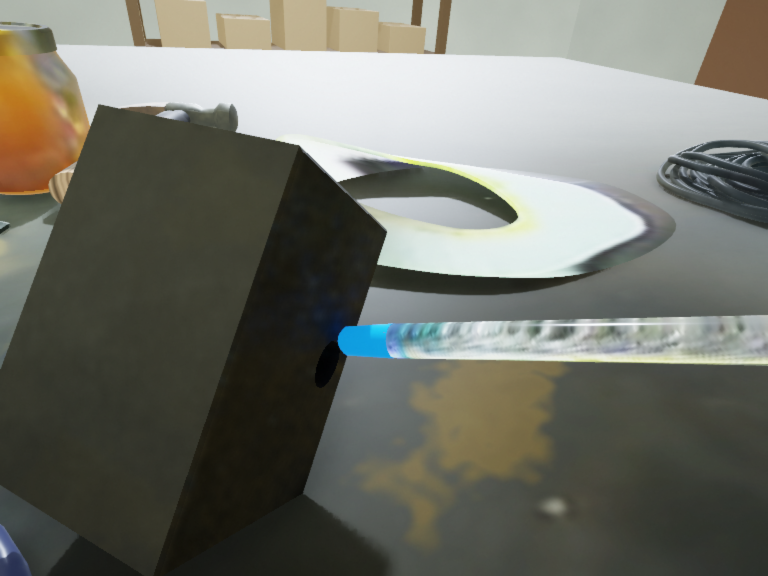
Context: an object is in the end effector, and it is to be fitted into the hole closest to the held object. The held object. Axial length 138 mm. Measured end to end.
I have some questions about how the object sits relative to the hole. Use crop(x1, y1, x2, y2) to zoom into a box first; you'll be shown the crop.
crop(270, 240, 440, 410)
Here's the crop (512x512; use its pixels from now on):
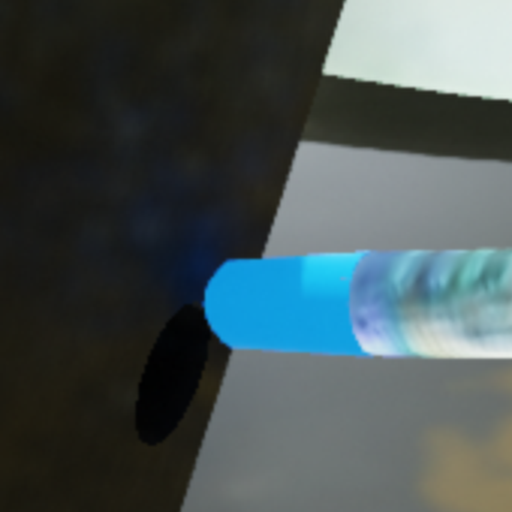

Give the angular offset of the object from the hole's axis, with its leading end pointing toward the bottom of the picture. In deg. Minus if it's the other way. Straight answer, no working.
15

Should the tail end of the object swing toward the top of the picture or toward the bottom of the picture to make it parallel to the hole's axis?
Down

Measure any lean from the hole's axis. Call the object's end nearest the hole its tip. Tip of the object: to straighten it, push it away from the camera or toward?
Toward

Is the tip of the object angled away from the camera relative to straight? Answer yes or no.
yes

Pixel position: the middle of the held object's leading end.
[220, 303]

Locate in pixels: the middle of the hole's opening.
[173, 374]

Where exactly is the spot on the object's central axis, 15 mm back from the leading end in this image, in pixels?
[373, 303]

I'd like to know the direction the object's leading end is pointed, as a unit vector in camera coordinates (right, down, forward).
[-0.87, 0.06, 0.50]

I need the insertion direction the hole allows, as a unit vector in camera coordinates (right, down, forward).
[-0.91, -0.27, 0.32]

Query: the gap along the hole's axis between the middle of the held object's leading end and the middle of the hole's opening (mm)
2.2

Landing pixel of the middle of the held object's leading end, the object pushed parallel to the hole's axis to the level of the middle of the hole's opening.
[197, 295]

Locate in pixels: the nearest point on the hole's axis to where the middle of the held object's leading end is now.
[196, 382]

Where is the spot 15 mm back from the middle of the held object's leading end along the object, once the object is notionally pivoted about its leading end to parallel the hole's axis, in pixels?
[380, 359]

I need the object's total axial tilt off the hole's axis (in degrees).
22
